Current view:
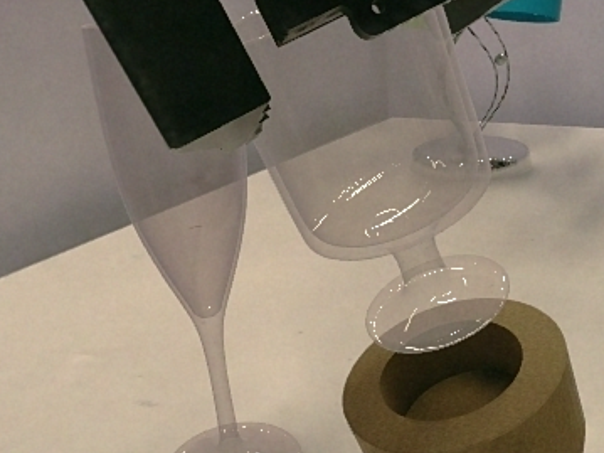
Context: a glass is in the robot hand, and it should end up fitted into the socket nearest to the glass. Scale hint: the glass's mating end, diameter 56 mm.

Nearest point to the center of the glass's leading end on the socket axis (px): (430, 318)
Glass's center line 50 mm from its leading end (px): (391, 189)
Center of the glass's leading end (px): (437, 305)
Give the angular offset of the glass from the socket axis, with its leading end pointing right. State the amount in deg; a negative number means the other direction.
1
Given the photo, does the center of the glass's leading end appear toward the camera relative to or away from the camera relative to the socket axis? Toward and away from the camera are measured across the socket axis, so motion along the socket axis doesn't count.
Away
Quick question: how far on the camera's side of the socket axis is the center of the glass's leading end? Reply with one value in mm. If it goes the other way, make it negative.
-7
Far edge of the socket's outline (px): (434, 327)
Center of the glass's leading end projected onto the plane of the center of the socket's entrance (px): (455, 353)
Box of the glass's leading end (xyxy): [368, 262, 510, 355]
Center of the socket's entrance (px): (448, 366)
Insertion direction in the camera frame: [0.34, 0.77, 0.53]
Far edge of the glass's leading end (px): (424, 271)
